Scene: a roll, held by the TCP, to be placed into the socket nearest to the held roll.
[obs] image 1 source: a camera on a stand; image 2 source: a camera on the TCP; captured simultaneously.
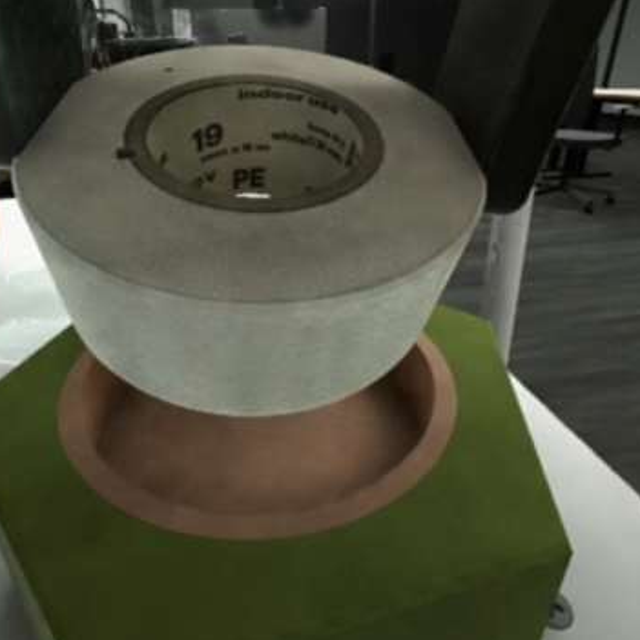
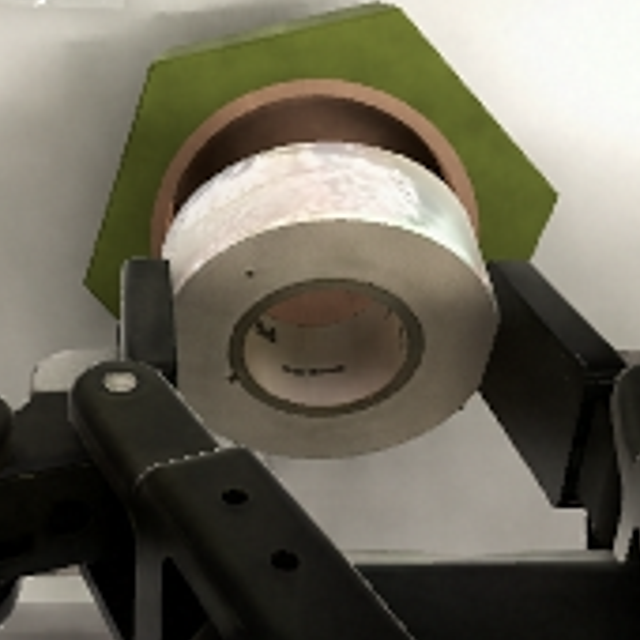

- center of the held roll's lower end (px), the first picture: (252, 246)
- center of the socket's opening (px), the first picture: (258, 360)
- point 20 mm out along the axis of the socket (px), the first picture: (255, 252)
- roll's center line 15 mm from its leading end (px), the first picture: (255, 164)
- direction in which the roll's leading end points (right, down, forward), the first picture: [-0.05, 0.70, 0.72]
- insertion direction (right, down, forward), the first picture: [0.02, 0.92, 0.39]
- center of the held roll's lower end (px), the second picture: (315, 271)
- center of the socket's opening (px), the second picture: (311, 242)
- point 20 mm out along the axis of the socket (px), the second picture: (316, 271)
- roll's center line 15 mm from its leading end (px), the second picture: (322, 330)
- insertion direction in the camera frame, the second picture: [0.12, -0.28, 0.95]
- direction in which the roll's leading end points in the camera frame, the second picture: [0.06, -0.64, 0.77]
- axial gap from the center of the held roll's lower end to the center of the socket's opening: 20.9 mm
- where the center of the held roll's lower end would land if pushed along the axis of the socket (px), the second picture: (309, 241)
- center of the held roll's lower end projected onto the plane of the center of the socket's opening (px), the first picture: (256, 359)
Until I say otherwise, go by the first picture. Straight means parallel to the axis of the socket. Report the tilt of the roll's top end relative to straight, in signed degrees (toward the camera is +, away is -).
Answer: +23°
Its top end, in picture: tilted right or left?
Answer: right
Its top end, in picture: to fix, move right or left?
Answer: left
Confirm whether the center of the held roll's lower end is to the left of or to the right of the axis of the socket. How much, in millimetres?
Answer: 0.4 mm left
